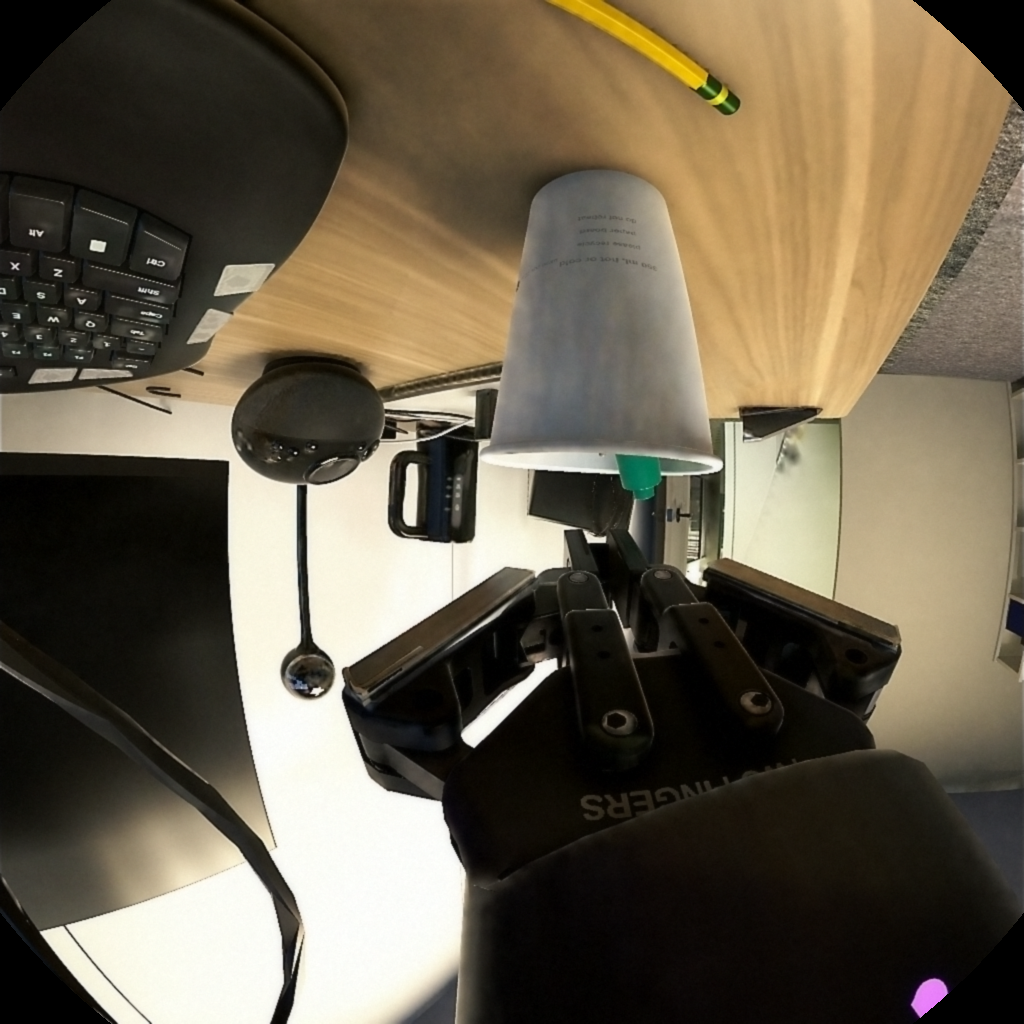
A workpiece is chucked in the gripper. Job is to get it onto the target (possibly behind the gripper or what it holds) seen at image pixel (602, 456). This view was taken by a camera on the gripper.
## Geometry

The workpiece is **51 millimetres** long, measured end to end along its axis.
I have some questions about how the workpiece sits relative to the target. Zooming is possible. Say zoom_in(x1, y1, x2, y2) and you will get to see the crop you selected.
zoom_in(510, 390, 680, 560)
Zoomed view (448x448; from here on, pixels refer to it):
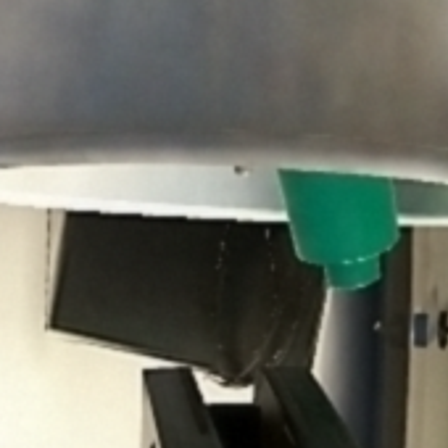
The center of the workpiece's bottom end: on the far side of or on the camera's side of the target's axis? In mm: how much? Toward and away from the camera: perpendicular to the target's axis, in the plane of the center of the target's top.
Can't tell exactly from this view: somewhere between 13.0 mm to the camera's side and 4.0 mm to the far side. I'd look again from closer, or from another side.
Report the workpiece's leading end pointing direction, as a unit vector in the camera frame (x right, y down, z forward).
[-0.02, -1.00, 0.04]
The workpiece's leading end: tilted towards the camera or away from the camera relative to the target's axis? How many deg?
4° away
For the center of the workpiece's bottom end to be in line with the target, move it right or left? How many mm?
2.1 mm right
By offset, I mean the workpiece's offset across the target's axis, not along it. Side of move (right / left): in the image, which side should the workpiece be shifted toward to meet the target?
Right
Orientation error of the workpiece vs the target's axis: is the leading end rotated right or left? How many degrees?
3° left
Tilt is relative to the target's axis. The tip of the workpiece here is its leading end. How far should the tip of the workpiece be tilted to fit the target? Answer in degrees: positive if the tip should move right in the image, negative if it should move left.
+3°
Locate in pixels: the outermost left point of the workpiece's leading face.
(178, 405)
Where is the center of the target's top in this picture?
(243, 176)
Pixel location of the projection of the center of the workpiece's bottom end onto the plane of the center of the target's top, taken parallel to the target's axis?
(228, 174)
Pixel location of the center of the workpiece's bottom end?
(222, 404)
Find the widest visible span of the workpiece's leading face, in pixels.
86
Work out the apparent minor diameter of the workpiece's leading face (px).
3
